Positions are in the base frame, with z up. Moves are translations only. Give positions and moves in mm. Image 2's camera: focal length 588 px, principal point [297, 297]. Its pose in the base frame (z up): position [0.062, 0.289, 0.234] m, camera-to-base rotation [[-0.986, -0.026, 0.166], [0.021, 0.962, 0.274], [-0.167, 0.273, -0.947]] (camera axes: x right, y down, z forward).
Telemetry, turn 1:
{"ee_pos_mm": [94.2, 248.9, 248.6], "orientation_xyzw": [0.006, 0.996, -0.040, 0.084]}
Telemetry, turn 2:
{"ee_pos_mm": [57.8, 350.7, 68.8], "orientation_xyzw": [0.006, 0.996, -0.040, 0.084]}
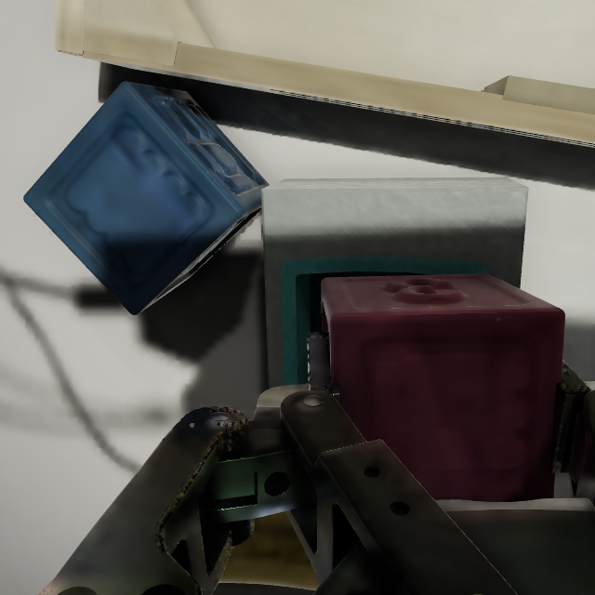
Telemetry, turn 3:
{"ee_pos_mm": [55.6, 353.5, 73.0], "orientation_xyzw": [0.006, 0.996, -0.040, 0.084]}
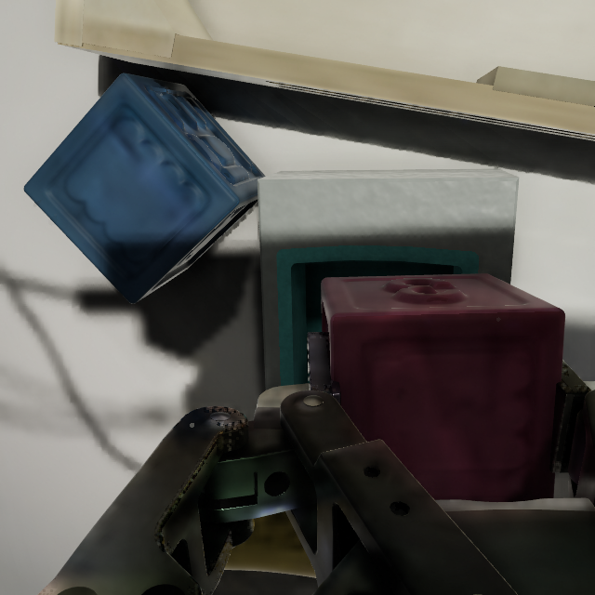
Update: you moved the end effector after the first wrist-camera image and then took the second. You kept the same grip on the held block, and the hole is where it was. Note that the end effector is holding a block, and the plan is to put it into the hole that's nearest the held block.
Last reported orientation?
[0.006, 0.996, -0.040, 0.084]
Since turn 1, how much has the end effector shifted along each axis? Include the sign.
[-38.6, 104.6, -175.6]
